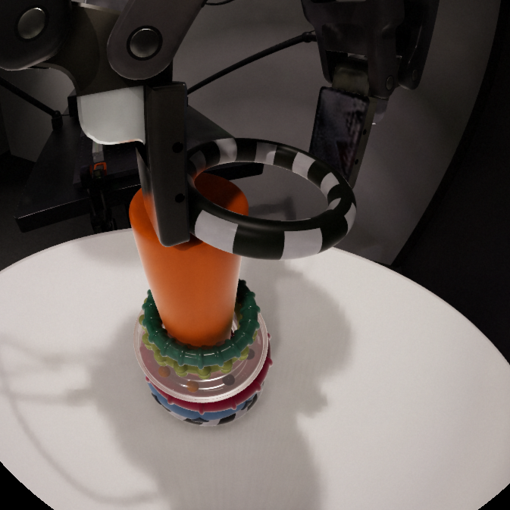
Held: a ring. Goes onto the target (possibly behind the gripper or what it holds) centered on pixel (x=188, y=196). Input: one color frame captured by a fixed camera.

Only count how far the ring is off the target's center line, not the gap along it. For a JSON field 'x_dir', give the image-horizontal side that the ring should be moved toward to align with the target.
left

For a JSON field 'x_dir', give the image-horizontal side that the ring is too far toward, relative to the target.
right

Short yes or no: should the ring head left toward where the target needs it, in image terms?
Yes
